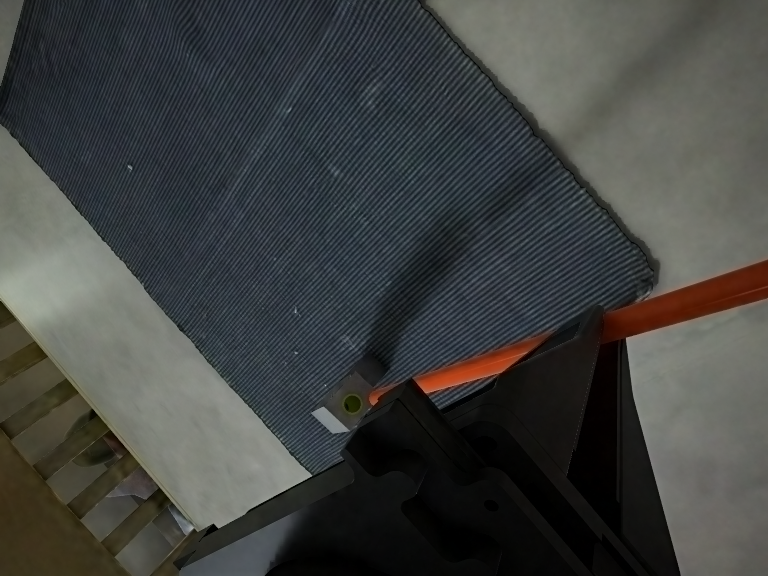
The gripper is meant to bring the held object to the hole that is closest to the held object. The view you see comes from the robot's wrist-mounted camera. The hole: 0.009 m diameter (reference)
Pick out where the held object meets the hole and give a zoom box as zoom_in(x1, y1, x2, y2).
zoom_in(320, 360, 420, 460)
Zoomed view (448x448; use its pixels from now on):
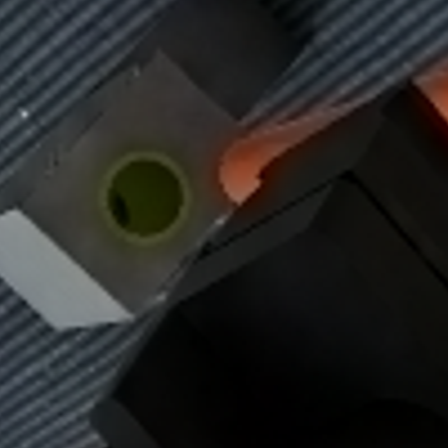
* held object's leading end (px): (252, 173)
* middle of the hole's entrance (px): (145, 197)
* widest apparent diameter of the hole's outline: 77 px
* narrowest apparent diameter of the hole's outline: 74 px
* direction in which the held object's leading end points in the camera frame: [-0.45, 0.29, 0.84]

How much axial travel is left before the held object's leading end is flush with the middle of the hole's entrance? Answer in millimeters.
Hard to tell from nearly end-on: probably 0 to 31 mm. A side view would help.
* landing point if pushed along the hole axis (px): (236, 179)

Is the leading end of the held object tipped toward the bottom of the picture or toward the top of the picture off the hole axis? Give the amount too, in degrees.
Unclear from this view: probably between 44.0 deg up and 35.0 deg down. I'd look again from closer, or from another side.

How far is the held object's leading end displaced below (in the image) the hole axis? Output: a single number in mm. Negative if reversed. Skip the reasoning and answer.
-2.3

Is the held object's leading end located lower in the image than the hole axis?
no

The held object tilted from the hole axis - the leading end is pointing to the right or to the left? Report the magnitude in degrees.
Unclear from this view: somewhere between 41.0 deg left and 38.0 deg right. I'd look again from closer, or from another side.
